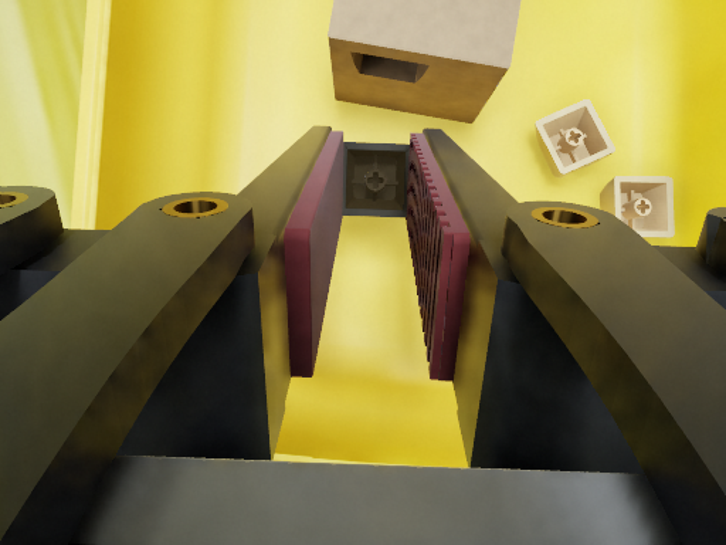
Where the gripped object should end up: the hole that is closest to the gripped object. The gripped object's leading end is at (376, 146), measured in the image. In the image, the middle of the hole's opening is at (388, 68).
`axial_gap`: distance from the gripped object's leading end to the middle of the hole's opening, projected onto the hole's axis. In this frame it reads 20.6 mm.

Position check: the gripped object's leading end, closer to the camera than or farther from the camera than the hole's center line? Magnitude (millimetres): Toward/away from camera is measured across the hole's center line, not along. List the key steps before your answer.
Leading end at (376, 146), hole at (388, 68)
Gap along the axis ≈ 20.6 mm
Pushed straight in, it lands at (389, 68)
Its miss has a component of 1.1 px closer to the camera
Scale that way ≈ 1.77 px/mm
Offset = 1.1 / 1.77 = 0.6 mm
Answer: closer, 0.6 mm
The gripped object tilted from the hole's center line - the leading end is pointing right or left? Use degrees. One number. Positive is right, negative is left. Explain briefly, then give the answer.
Leading end at (376, 146)
10 mm back along its center line: (375, 185)
If it were straight, that would be at (369, 184)
The difference has a component of 5.5 px right
At about 3.94 px/mm, that's 5.5 / 3.94 = 1.4 mm
Its back end leans asin(1.4 / 10) = 8° that way, so its leading end points left
Answer: -8
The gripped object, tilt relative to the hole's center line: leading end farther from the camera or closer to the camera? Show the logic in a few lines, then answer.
If it were straight, the gripped object would be seen about 73° from end-on
It's seen about 78° from end-on
Its back end leans 78 - 73 = 5° farther from the camera, so its leading end points closer to the camera
Answer: closer
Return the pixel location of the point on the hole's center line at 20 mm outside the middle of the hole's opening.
(375, 144)
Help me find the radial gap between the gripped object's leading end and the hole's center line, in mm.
0.7 mm
